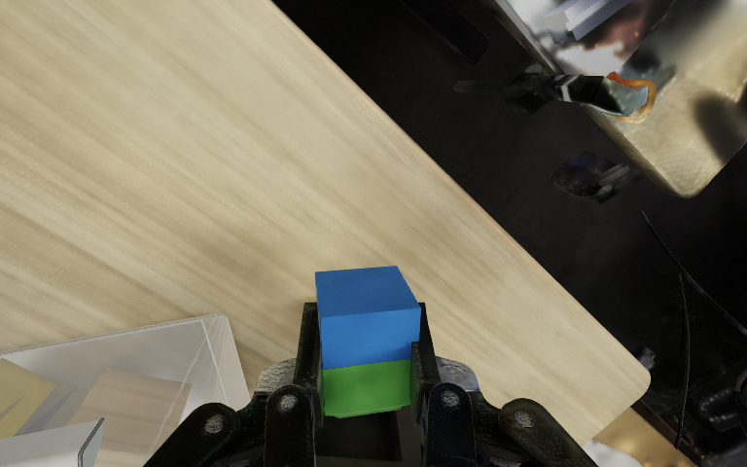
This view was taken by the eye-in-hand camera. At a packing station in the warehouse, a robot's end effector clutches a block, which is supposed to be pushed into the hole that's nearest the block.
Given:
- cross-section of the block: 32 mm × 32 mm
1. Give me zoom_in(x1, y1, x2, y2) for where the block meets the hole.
zoom_in(240, 217, 490, 467)
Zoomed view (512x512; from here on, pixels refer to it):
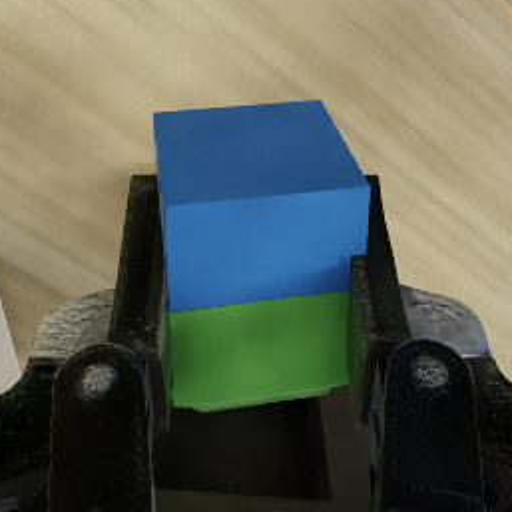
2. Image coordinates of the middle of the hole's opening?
(240, 420)
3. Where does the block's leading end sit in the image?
(252, 350)
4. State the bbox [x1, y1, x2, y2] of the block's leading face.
[176, 295, 340, 416]
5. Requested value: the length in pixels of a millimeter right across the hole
5.1
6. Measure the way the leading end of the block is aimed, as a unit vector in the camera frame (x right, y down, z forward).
[-0.01, 0.94, 0.35]
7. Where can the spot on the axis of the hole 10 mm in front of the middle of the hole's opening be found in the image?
(247, 381)
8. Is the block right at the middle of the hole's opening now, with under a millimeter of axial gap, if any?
No
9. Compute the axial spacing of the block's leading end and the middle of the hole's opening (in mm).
17.7 mm
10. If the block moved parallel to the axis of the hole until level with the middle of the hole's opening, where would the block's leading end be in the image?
(240, 422)
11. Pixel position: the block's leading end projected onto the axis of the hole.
(253, 349)
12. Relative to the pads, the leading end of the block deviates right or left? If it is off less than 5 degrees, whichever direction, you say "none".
none
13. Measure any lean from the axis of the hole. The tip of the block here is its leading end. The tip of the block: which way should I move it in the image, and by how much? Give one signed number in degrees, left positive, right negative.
8.0°
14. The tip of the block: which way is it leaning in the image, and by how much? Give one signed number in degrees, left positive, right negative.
-8.0°
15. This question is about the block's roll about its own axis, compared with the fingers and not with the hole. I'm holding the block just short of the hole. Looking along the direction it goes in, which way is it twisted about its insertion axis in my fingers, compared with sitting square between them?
Counterclockwise
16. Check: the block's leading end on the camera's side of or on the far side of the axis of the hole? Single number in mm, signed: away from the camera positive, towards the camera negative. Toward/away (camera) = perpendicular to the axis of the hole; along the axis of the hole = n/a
-0.4
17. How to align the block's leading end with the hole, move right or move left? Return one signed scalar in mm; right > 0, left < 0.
0.1
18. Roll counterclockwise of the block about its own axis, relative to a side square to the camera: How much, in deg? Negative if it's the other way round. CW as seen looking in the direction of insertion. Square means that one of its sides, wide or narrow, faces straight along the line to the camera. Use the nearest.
9.4
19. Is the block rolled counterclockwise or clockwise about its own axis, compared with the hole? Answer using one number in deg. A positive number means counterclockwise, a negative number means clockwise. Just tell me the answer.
8.3
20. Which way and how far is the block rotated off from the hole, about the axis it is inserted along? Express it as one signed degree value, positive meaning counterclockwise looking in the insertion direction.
+8.3°
